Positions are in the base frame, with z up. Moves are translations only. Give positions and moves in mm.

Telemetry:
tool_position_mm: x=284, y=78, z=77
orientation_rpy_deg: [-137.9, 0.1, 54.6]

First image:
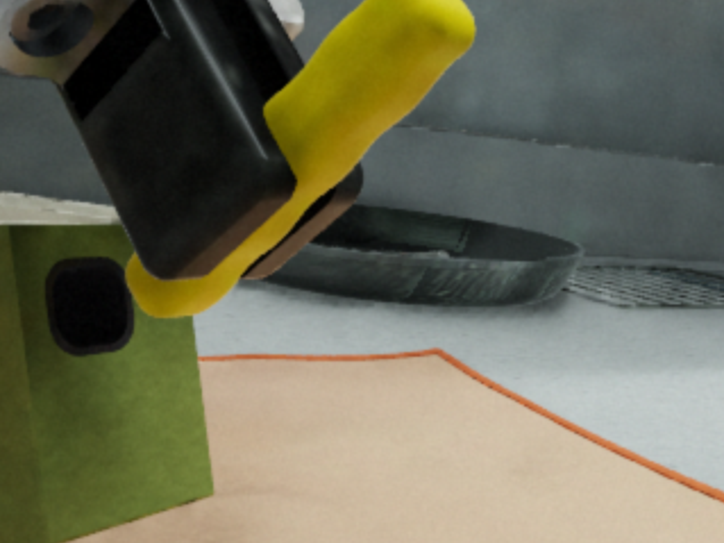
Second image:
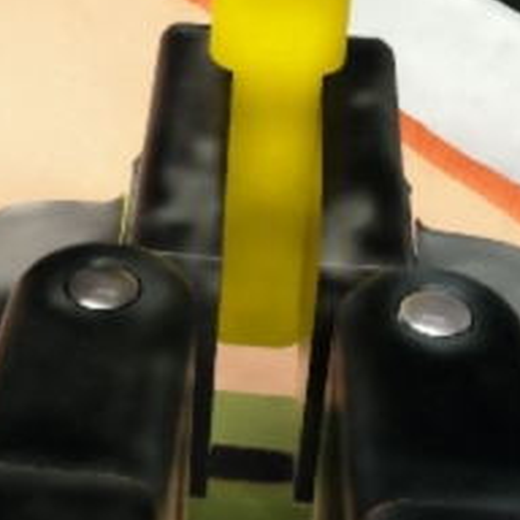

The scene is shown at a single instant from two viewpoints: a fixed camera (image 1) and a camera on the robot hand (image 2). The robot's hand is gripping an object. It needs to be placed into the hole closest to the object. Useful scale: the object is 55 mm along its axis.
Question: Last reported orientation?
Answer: [-137.9, 0.1, 54.6]
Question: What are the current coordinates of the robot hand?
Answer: x=284, y=78, z=77
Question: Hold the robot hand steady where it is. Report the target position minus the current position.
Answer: x=0, y=0, z=0
